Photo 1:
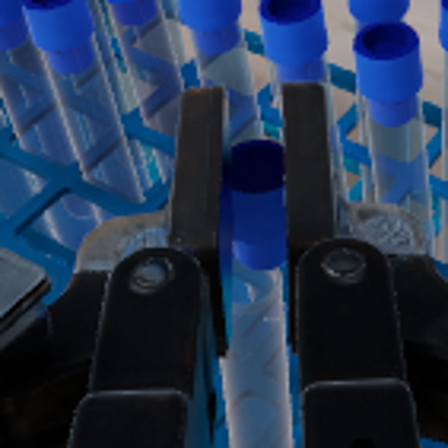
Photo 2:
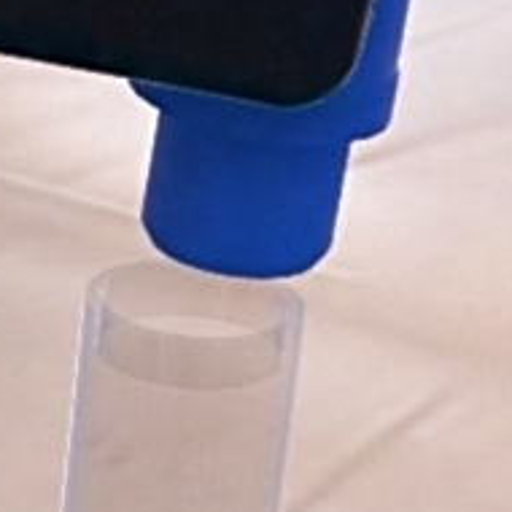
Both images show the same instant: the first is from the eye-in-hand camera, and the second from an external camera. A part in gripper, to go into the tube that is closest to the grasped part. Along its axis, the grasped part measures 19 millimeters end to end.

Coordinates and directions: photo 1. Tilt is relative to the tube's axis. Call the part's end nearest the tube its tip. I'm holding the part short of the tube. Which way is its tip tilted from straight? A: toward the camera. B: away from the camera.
A
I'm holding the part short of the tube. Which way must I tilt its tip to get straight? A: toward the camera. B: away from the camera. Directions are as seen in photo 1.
B
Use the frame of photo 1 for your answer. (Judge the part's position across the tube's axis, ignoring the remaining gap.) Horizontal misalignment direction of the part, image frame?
right
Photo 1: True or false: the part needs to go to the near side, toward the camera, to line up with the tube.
True
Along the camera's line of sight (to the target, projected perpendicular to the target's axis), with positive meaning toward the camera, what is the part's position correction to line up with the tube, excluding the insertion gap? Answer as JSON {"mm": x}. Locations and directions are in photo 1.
{"mm": 1.6}
